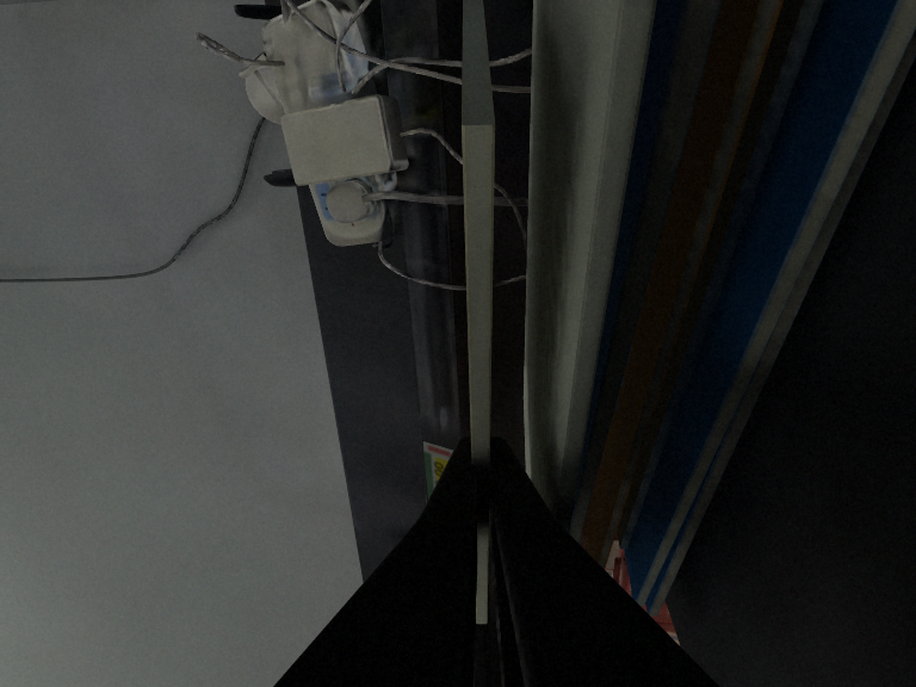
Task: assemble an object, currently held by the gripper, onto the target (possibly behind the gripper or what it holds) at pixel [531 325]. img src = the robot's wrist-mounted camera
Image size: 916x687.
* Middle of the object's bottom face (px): [484, 328]
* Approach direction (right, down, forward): [0.99, 0.00, -0.11]
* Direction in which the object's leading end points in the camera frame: [1.00, -0.01, -0.04]
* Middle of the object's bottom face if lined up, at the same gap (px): [488, 325]
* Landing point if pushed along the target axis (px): [534, 328]
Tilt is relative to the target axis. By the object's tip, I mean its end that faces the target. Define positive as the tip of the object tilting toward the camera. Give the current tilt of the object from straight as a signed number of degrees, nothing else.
-4
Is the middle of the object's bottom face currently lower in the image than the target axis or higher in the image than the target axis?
Lower
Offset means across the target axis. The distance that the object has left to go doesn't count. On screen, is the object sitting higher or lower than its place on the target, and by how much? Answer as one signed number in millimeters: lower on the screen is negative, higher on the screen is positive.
-0.8 mm
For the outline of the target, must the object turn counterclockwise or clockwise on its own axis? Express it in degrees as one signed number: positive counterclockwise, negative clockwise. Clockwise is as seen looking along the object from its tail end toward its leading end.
1
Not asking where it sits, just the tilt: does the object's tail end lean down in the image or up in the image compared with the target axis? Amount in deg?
1 deg down
